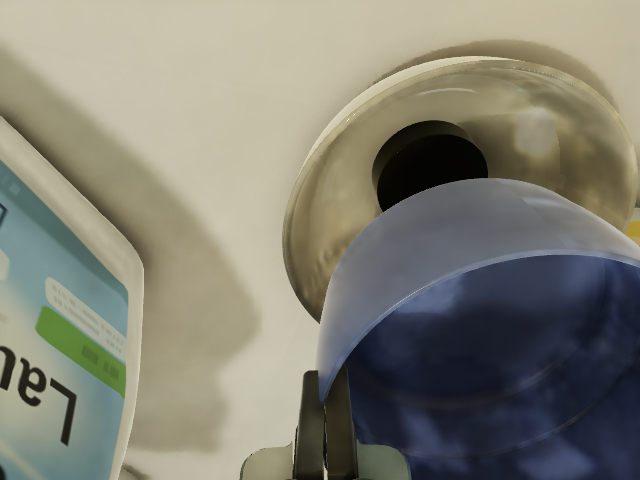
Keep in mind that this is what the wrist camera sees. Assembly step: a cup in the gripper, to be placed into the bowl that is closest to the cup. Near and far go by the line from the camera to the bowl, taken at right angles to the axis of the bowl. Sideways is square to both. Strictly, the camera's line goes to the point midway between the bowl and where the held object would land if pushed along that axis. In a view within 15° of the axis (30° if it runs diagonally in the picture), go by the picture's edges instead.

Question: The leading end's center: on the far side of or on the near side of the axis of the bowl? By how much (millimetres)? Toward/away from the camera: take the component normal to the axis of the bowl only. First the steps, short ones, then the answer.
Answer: Leading end at (463, 302), bowl at (461, 235)
Gap along the axis ≈ 38.6 mm
Pushed straight in, it lands at (433, 235)
Its miss has a component of 11.1 px to the near side
Scale that way ≈ 1.95 px/mm
Offset = 11.1 / 1.95 = 5.7 mm
=> near side, 5.7 mm
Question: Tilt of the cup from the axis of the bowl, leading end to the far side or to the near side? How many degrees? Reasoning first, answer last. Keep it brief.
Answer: If it were straight, the cup would be seen about 46° from end-on
It's seen about 40° from end-on
Its back end leans 46 - 40 = 6° to the near side, so its leading end points to the far side
=> far side, 6°
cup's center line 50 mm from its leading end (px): (513, 413)
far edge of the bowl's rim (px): (508, 337)
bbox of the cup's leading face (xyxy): [326, 176, 601, 401]
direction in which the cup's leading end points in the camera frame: [-0.07, -0.51, 0.85]
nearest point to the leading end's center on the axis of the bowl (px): (495, 300)
